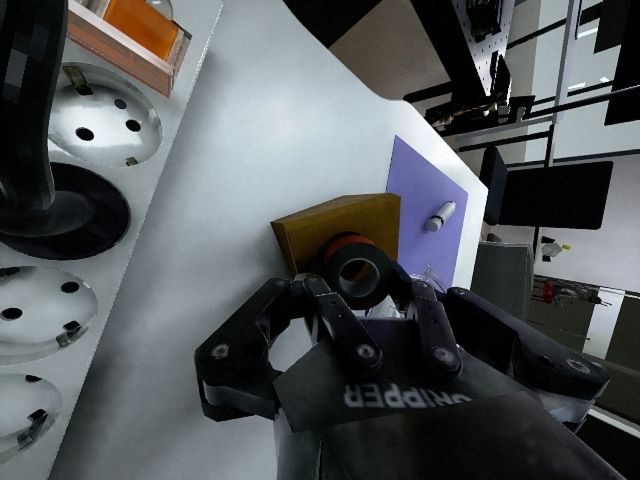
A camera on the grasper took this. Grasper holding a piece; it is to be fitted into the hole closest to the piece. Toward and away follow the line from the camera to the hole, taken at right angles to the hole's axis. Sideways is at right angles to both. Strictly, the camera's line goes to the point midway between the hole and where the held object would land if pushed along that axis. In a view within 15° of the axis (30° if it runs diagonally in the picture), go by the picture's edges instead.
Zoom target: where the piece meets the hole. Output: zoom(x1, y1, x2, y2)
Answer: zoom(280, 210, 410, 340)
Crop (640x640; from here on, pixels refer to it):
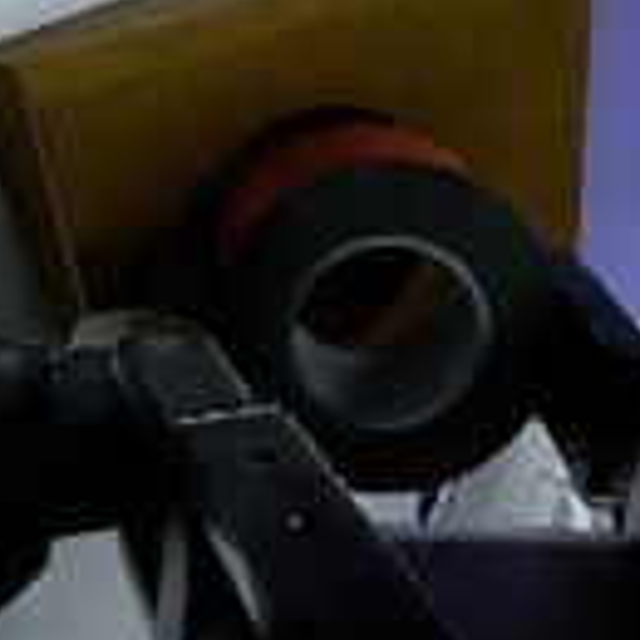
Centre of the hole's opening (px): [308, 242]
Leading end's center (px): [358, 275]
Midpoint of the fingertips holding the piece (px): [361, 282]
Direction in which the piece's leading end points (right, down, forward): [0.00, -0.20, 0.98]
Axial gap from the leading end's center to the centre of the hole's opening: 12.9 mm
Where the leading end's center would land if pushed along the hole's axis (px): [324, 236]
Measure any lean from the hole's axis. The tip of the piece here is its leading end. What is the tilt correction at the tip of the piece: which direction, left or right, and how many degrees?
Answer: Left, 6°
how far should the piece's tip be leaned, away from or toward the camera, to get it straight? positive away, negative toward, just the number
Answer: -25°
